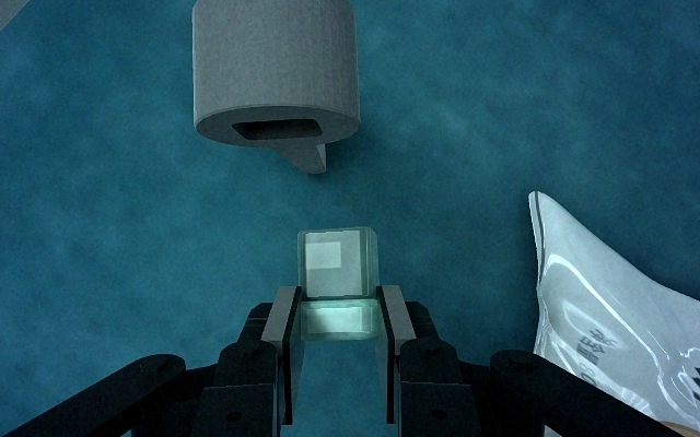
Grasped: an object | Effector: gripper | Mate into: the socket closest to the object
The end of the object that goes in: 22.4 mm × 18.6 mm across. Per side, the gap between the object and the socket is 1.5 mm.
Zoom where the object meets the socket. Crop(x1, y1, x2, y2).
crop(230, 47, 620, 437)
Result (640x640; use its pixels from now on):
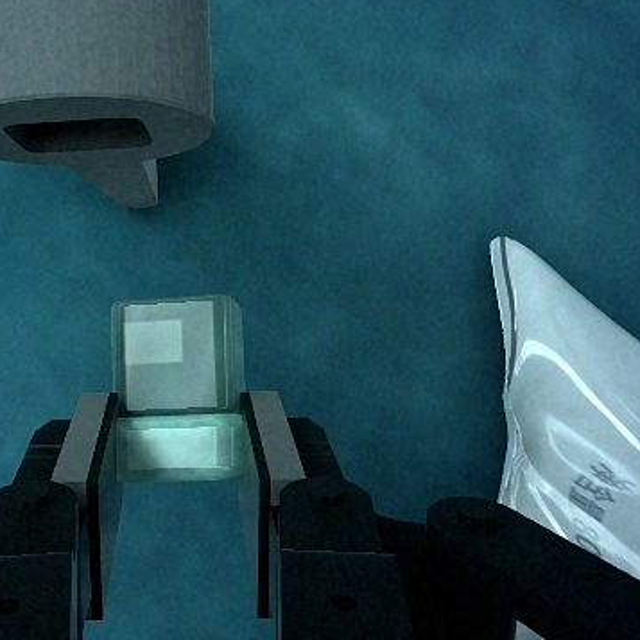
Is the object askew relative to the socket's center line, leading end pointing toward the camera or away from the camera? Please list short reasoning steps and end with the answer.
If it were straight, the object would be seen about 86° from end-on
It's seen about 81° from end-on
Its tail end leans 86 - 81 = 5° toward the camera, so its leading end points away from the camera
=> Away
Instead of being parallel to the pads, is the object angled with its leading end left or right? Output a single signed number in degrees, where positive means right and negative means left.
-1
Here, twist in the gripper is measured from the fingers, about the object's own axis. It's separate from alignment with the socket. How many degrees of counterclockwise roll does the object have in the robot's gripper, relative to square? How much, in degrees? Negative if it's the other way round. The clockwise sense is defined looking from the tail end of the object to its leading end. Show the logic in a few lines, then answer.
Across its leading end, its midline runs from (120, 307) to (237, 300)
Square in the fingers, that would run from (118, 306) to (237, 302)
So it's rolled about 11° counterclockwise
=> +11
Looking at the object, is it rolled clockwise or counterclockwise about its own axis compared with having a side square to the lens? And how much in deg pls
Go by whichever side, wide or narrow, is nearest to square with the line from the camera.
Counterclockwise, 11°
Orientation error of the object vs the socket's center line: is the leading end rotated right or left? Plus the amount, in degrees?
Right, 1°
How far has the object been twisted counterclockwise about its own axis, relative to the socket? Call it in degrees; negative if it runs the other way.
+5
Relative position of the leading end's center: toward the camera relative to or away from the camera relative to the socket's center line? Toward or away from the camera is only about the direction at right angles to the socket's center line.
Away
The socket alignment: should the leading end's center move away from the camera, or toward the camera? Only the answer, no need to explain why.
Toward
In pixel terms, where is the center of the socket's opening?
(81, 136)
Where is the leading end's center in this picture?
(178, 304)
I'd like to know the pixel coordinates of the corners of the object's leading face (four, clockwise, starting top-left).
(107, 300), (230, 292), (243, 308), (132, 314)
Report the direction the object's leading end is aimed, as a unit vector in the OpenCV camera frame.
[-0.04, -0.98, 0.19]
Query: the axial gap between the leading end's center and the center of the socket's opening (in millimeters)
32.0 mm
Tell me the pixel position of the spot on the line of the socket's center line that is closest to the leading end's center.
(86, 307)
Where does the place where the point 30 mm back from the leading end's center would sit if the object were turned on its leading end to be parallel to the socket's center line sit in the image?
(185, 466)
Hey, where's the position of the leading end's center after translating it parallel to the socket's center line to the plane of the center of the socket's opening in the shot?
(171, 137)
